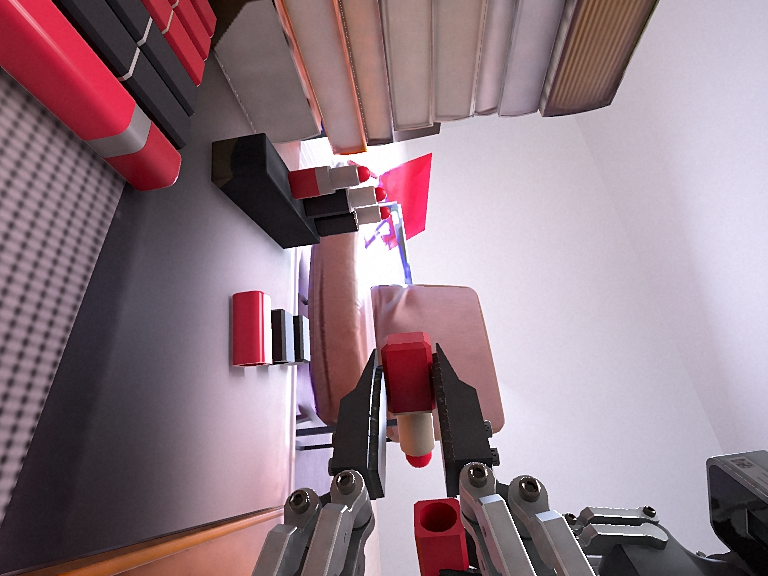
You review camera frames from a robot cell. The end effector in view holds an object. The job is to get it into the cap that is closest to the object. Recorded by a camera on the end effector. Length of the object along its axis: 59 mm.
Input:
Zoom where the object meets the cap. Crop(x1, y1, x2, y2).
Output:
crop(300, 330, 530, 560)
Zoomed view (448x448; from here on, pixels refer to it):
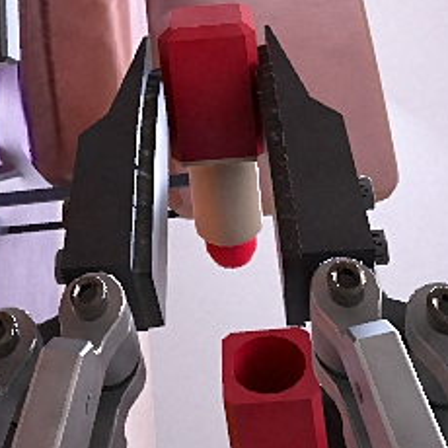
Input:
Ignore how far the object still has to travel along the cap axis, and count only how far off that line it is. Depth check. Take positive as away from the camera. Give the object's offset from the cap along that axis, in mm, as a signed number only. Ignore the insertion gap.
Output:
+10
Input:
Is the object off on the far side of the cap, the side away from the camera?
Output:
Yes
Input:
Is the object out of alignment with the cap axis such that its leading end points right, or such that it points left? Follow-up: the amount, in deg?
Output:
Left, 1.7 degrees
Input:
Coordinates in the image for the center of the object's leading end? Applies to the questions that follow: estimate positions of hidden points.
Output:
(233, 262)
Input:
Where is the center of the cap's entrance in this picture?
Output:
(268, 363)
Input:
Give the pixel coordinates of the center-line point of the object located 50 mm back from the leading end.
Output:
(209, 55)
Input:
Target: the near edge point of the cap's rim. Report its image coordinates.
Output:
(273, 394)
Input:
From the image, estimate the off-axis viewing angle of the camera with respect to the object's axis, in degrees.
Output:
56.0 degrees
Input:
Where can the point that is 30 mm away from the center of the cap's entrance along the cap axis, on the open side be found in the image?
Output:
(250, 240)
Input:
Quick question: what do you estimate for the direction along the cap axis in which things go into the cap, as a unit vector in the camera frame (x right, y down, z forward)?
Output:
[0.15, 0.98, 0.16]
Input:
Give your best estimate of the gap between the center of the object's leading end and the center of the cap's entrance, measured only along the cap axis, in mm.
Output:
19 mm
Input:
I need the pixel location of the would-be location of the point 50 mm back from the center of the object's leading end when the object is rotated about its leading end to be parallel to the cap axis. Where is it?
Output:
(203, 57)
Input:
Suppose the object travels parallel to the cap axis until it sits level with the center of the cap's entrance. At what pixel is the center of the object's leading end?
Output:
(244, 334)
